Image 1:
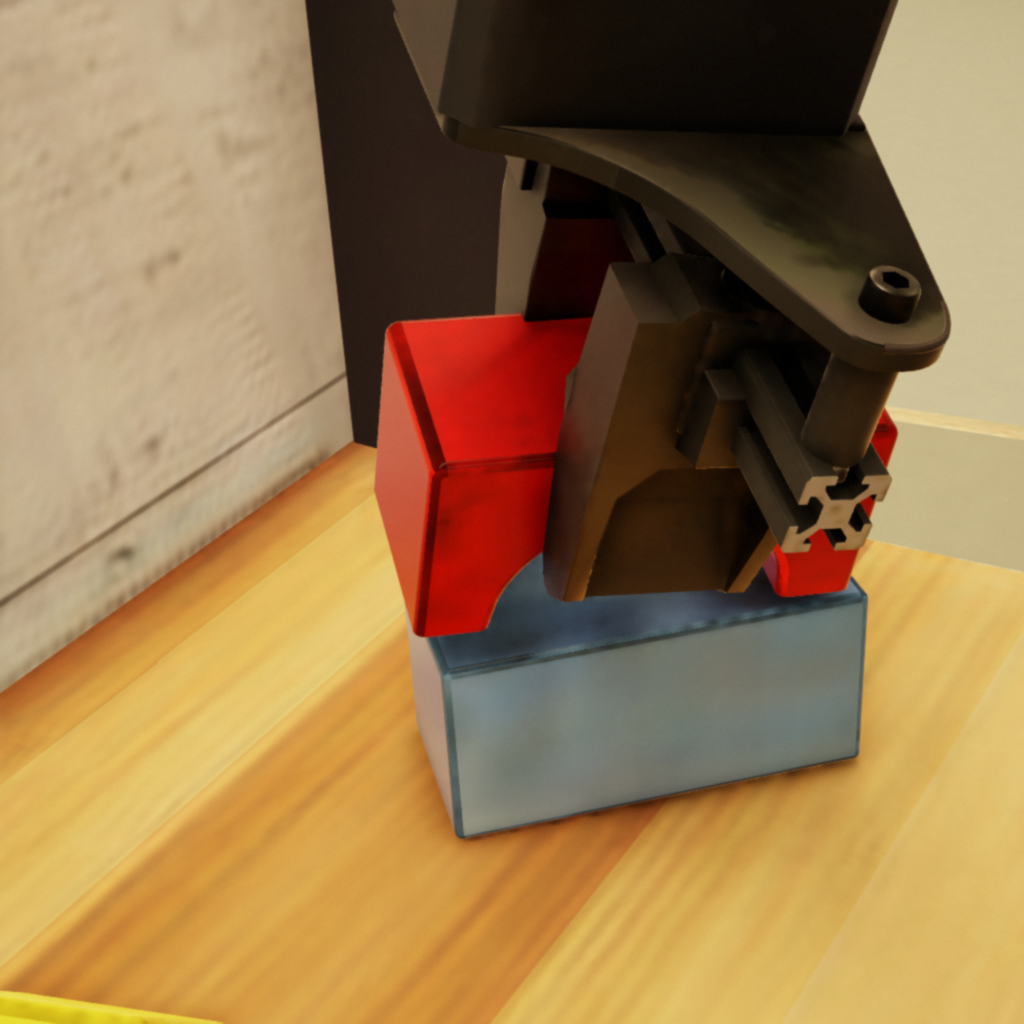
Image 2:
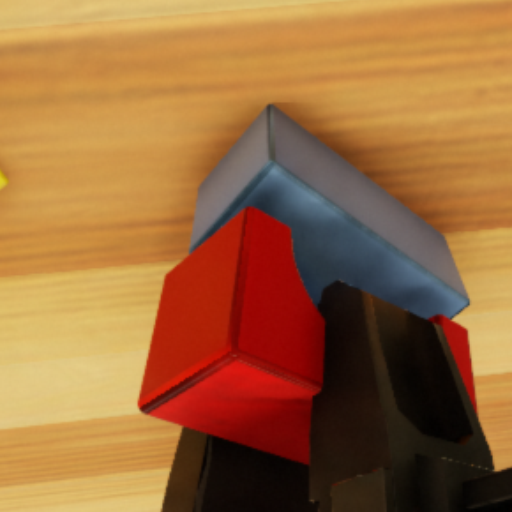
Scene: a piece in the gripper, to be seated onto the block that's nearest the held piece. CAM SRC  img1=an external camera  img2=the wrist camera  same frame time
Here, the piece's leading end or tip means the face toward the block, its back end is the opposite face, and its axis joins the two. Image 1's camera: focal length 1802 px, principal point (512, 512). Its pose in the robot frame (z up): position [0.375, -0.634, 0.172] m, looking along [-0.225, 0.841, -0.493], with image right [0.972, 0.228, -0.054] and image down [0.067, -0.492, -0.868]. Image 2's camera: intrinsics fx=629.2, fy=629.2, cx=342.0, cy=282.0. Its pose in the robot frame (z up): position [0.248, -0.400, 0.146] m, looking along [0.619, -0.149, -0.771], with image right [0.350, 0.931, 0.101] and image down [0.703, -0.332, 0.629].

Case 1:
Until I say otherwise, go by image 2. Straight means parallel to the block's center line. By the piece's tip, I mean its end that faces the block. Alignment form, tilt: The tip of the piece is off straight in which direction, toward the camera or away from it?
The tip is off straight by 15° toward the camera.
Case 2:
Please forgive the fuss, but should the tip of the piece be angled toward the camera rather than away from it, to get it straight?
No
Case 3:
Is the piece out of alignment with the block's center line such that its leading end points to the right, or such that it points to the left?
Right
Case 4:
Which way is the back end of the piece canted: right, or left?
It's canted left.
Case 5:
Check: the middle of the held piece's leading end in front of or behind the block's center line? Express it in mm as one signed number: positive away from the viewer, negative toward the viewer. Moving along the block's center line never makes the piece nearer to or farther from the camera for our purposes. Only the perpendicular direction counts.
-1.3
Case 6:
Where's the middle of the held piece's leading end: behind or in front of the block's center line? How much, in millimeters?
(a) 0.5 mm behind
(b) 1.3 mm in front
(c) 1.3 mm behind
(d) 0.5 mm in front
b
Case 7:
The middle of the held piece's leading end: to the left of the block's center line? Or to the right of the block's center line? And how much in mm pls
3.6 mm left
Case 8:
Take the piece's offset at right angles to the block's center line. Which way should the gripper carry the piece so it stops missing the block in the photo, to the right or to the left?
It should carry it to the right.
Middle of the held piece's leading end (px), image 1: (608, 538)
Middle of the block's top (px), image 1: (629, 579)
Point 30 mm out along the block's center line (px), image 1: (624, 387)
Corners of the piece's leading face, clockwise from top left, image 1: (371, 486), (776, 450), (850, 591), (414, 639)
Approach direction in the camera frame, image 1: [0.05, 0.87, 0.49]
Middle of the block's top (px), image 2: (338, 281)
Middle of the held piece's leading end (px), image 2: (325, 304)
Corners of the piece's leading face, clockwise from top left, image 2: (162, 275), (248, 202), (469, 329), (377, 373)
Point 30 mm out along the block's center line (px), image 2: (354, 382)
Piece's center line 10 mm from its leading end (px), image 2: (324, 345)
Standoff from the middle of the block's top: 8.4 mm
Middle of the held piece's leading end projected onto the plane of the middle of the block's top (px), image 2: (322, 279)
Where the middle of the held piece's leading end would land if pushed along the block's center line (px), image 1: (610, 590)
